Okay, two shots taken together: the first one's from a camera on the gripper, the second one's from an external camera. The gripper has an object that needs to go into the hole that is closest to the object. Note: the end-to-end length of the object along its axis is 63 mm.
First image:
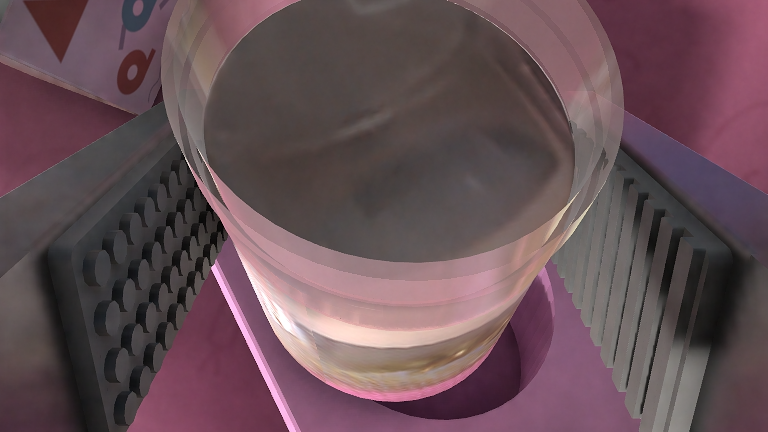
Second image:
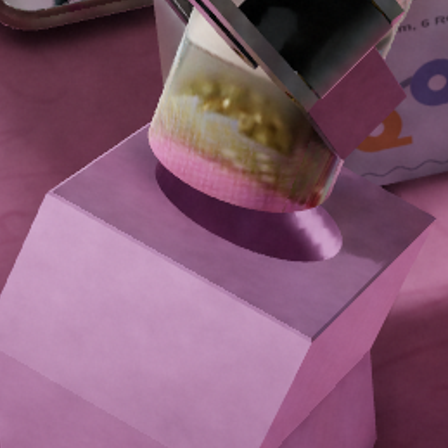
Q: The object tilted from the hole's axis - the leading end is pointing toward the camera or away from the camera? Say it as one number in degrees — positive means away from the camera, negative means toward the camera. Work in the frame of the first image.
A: 6
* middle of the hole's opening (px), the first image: [426, 285]
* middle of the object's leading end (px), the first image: [382, 266]
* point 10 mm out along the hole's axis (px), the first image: [430, 262]
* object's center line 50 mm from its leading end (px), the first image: [387, 119]
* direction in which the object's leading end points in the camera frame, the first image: [-0.02, 0.47, 0.88]
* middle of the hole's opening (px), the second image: [249, 205]
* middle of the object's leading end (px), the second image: [239, 161]
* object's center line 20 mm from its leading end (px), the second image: [264, 96]
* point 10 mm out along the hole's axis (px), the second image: [264, 173]
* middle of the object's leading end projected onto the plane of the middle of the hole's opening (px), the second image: [228, 185]
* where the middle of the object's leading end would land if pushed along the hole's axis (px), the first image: [381, 283]
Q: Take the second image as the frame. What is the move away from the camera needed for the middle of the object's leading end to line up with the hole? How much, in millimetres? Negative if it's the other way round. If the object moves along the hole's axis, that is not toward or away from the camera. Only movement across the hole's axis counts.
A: -6.5
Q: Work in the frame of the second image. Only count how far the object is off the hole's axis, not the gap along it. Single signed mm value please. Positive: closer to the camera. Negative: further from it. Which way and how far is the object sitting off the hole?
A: -6.5
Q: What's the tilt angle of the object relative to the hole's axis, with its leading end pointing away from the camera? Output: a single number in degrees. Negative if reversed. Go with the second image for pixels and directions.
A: 4
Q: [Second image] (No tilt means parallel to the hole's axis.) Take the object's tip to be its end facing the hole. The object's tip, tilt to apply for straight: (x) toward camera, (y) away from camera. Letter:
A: x
